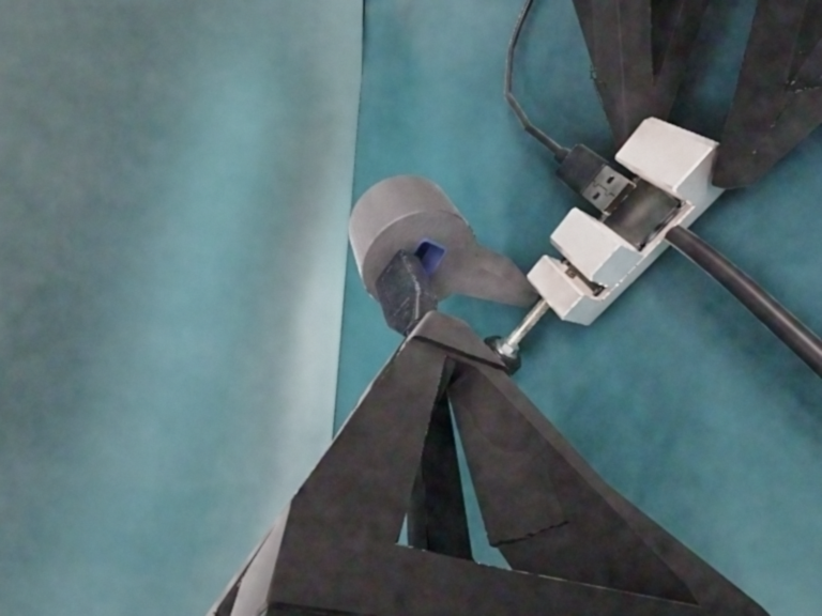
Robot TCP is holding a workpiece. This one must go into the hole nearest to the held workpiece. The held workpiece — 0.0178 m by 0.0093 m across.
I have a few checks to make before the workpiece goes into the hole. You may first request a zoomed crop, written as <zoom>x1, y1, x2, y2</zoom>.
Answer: <zoom>320, 210, 500, 390</zoom>
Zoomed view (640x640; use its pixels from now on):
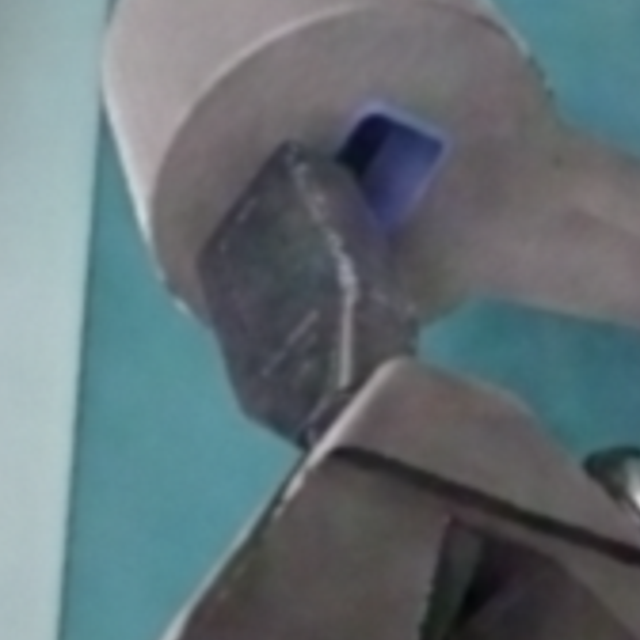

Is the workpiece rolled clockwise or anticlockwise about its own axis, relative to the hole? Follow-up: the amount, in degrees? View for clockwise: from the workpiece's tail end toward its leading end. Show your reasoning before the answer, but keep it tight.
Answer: Across its leading end, its midline runs from (222, 276) to (321, 149)
Matched to the hole, that would run from (231, 279) to (312, 145)
So it's rolled about 7° clockwise
Answer: 7 degrees clockwise

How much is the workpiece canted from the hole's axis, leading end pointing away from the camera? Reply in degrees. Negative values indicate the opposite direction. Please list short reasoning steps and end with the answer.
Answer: If it were straight, the workpiece would be seen about 39° from end-on
It's seen about 38° from end-on
Its tail end leans 39 - 38 = 1° nearer to the camera, so its leading end points further from the camera
Answer: +1

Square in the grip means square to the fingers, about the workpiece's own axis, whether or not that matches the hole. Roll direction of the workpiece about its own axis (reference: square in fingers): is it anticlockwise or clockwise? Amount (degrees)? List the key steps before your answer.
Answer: Across its leading end, its midline runs from (222, 276) to (321, 149)
Square in the fingers, that would run from (236, 280) to (307, 144)
So it's rolled about 11° clockwise
Answer: 11 degrees clockwise

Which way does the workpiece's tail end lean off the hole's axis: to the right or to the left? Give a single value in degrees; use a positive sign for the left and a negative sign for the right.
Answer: +1

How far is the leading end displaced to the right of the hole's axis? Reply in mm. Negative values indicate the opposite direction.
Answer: -9.0

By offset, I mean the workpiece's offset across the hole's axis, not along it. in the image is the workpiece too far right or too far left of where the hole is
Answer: too far left

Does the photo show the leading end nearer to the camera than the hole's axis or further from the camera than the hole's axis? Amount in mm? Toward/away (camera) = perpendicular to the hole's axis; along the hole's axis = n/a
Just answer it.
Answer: 4.4 mm nearer

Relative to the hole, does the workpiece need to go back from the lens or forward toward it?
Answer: Back from the lens, 4.4 mm.

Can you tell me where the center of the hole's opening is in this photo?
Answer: (361, 199)

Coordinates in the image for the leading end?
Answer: (270, 214)

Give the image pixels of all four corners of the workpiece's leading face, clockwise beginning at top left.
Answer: (283, 130), (357, 168), (258, 291), (185, 260)

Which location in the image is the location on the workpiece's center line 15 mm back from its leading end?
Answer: (307, 309)

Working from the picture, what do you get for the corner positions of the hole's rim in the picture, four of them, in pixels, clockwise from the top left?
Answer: (365, 109), (450, 140), (357, 280), (273, 256)

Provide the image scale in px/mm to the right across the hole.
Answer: 9.7

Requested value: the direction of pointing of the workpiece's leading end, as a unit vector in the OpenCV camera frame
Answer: [-0.26, -0.66, 0.71]

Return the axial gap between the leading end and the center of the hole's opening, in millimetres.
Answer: 1.5

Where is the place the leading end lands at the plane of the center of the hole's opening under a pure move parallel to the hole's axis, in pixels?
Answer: (266, 206)
